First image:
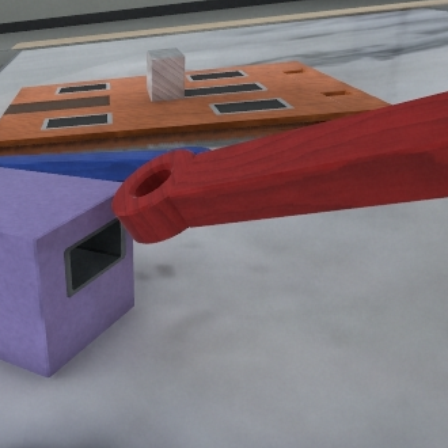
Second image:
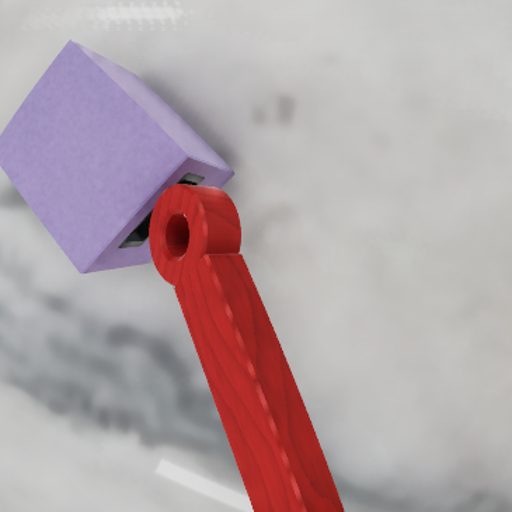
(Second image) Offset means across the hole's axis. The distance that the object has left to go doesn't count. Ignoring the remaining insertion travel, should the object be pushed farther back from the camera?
Yes.
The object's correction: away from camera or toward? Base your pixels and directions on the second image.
Away from the camera.
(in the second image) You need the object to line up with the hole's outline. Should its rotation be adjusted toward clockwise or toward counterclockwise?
It should be adjusted toward clockwise.
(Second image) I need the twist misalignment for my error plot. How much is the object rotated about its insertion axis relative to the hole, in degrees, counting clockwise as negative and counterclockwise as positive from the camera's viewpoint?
24°
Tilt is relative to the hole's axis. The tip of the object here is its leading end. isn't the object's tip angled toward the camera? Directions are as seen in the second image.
no
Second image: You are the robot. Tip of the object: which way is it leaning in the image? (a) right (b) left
a
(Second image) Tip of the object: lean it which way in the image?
Left
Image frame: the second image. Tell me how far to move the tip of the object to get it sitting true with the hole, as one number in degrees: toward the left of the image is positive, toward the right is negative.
17°
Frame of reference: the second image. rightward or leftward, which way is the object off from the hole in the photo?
rightward
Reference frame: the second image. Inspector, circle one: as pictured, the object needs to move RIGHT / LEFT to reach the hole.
Left
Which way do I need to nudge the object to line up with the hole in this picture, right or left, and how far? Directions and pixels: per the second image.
Left, 5 mm
